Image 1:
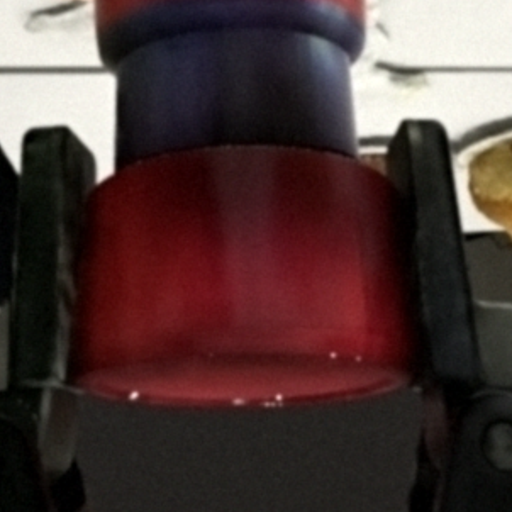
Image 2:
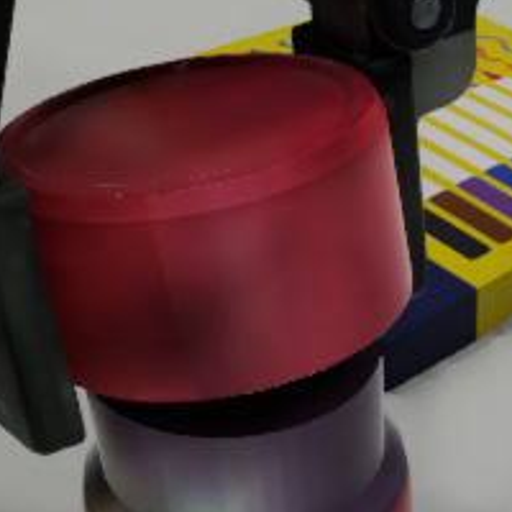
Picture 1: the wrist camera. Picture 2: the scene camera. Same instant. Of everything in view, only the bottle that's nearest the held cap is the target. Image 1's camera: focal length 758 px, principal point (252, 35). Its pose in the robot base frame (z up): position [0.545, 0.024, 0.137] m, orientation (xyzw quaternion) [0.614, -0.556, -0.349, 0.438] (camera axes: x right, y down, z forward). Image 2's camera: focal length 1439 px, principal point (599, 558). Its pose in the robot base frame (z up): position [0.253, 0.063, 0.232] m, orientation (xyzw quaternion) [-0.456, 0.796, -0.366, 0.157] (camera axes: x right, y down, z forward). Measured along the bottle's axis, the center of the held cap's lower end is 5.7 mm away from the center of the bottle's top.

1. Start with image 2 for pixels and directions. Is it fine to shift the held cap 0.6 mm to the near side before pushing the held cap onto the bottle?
No. Swing the held cap's tail end 7° right and 8° to the near side, pivoting on its leading end. Then make that move, and slide it straight on.
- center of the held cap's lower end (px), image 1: (242, 207)
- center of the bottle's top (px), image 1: (238, 174)
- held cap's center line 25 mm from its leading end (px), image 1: (243, 369)
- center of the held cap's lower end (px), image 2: (232, 306)
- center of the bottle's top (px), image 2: (234, 343)
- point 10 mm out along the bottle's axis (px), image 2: (228, 282)
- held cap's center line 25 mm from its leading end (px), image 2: (188, 131)
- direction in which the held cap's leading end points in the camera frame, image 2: [0.07, 0.79, 0.60]
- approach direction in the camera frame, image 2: [-0.08, 0.73, 0.68]
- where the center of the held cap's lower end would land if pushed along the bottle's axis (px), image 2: (236, 340)
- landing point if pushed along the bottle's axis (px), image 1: (240, 173)
